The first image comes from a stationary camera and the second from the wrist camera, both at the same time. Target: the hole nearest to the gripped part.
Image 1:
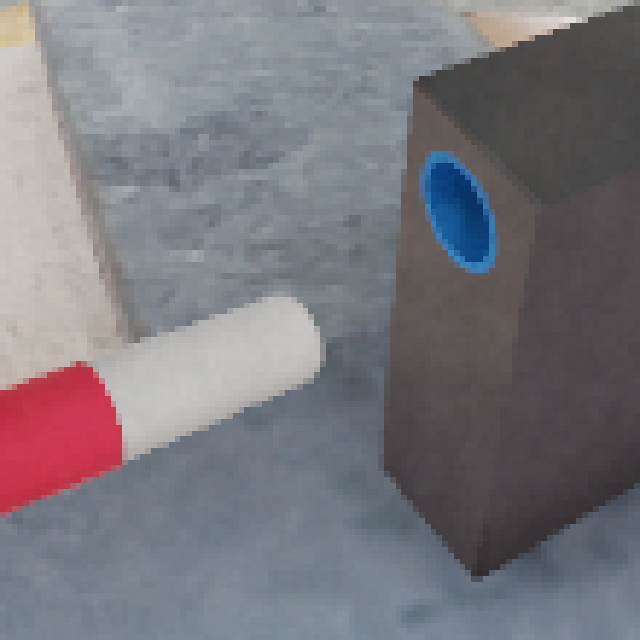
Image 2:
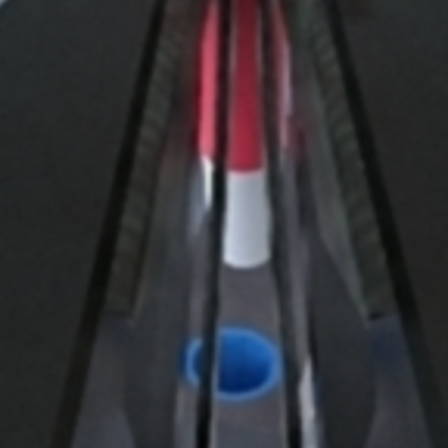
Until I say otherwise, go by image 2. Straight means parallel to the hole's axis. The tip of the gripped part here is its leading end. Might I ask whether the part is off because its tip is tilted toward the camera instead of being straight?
No
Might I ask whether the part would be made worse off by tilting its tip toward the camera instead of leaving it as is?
No
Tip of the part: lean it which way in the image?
Left
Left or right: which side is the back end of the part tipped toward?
Left
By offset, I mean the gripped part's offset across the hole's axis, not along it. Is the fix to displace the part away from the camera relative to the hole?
No
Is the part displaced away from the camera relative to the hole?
Yes
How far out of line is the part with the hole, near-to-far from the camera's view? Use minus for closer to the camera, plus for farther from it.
+6 mm
